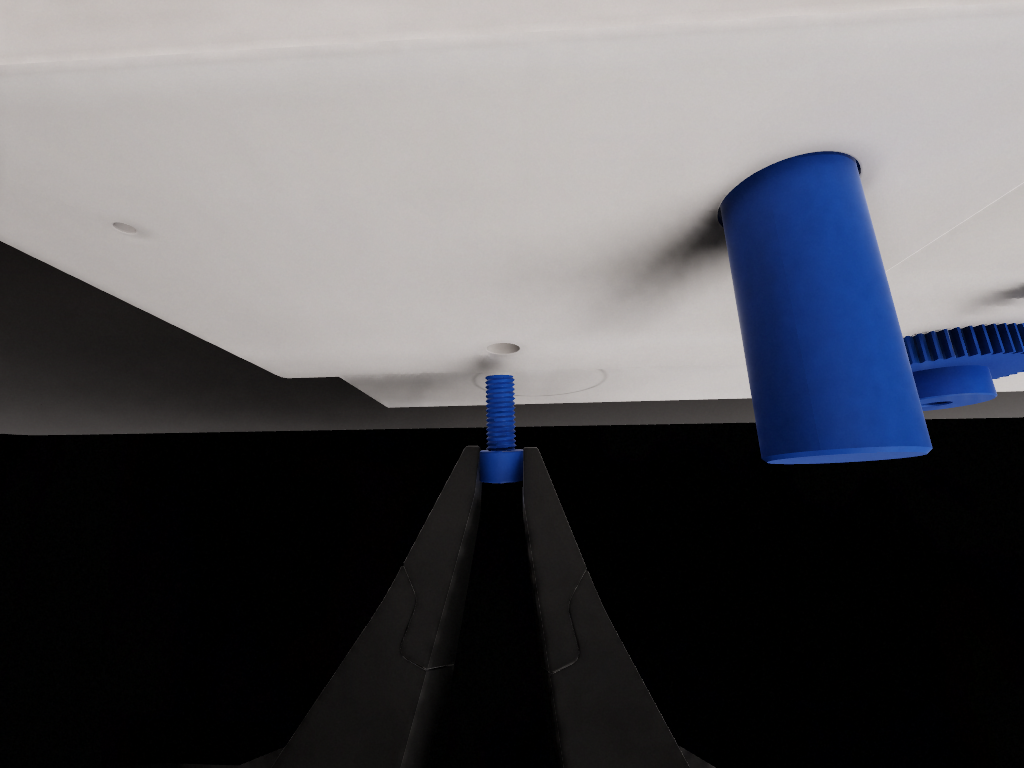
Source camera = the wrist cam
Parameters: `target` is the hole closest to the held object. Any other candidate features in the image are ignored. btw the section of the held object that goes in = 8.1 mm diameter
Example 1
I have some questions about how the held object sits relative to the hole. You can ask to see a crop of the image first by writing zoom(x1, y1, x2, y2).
zoom(380, 310, 590, 520)
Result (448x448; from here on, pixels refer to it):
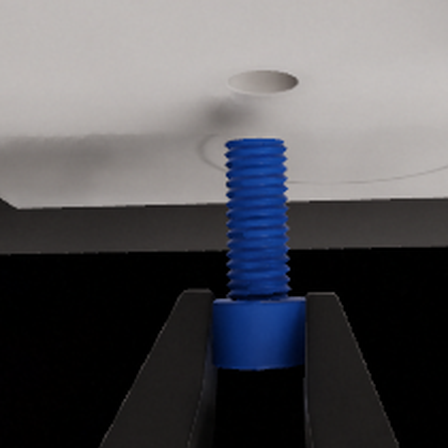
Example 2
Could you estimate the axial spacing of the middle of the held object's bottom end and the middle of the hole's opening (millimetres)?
7 mm
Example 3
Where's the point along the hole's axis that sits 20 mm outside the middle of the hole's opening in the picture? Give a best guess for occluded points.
(264,236)
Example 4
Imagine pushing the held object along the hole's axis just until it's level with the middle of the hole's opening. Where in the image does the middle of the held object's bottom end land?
(255,91)
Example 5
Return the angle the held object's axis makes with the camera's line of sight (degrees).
83 degrees
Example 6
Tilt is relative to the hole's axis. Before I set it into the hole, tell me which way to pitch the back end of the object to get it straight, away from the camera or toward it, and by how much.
Toward the camera by 9°
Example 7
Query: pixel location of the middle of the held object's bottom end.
(255,142)
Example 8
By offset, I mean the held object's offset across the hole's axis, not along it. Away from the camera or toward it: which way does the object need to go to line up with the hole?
toward
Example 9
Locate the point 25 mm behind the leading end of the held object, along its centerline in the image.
(259,336)
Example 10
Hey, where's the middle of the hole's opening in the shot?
(262,83)
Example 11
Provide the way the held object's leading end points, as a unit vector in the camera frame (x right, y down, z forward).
[-0.02, -0.99, 0.10]
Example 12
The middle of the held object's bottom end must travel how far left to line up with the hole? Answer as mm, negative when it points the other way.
-1
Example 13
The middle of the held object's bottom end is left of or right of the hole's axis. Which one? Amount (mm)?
left, 1 mm
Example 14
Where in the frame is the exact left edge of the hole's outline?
(227,83)
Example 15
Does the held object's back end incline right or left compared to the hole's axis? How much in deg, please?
right, 1 degree
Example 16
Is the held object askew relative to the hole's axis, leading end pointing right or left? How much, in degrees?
left, 1 degree
